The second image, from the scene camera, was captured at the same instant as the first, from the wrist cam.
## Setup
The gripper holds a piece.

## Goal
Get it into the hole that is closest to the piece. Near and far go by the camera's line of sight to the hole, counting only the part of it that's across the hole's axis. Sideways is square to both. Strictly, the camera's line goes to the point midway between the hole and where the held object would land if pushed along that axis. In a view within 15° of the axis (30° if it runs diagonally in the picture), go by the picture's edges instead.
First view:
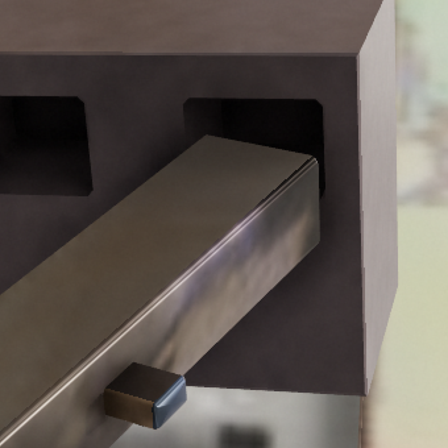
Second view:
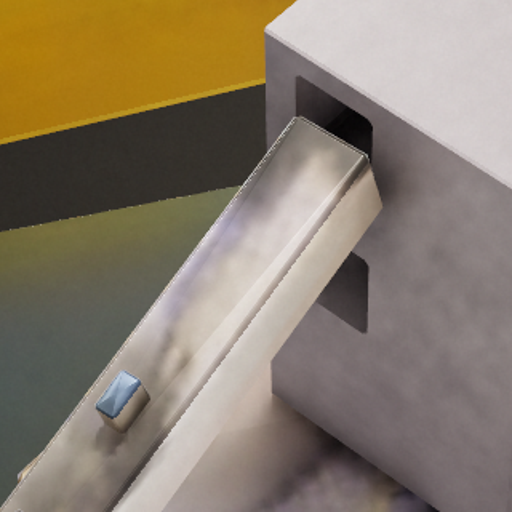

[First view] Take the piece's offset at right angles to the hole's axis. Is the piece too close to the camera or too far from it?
Too far
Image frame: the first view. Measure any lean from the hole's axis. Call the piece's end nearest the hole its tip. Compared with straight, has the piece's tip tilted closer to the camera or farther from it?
Closer to the camera.
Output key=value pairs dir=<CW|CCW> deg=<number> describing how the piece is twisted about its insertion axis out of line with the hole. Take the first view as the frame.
dir=CW deg=2
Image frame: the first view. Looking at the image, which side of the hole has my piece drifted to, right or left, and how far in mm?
Right, 4.0 mm
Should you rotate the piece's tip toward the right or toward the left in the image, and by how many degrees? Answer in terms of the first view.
Toward the left, 13°
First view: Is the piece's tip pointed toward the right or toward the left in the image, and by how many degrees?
Toward the right, 13°
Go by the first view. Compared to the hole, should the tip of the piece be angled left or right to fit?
Left.
